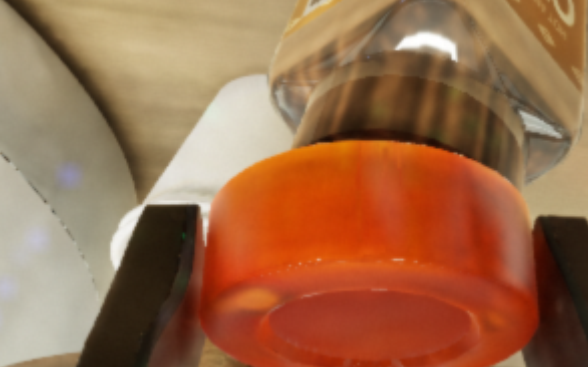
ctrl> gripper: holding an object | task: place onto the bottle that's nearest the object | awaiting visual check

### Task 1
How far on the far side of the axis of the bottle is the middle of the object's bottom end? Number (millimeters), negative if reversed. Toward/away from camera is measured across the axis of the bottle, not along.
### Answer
-6
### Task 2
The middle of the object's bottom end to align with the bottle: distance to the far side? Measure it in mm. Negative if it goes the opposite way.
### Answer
+6
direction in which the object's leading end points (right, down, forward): [0.00, -0.85, 0.53]
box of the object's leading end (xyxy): [209, 138, 529, 297]
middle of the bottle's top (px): (396, 216)
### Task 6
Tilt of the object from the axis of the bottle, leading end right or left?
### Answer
left
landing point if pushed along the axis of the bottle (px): (381, 188)
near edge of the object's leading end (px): (394, 139)
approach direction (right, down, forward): [0.19, -0.75, 0.63]
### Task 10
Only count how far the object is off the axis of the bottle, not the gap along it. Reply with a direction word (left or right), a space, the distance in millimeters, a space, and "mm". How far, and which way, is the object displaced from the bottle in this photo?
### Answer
left 3 mm
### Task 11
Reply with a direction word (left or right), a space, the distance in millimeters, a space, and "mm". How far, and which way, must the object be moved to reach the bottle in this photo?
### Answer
right 3 mm
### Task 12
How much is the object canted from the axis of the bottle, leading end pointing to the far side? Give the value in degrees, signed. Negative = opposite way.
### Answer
-7
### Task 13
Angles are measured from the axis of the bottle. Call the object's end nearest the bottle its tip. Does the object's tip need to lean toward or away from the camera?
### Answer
It needs to lean away from the camera.
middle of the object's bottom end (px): (370, 232)
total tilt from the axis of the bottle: 14°
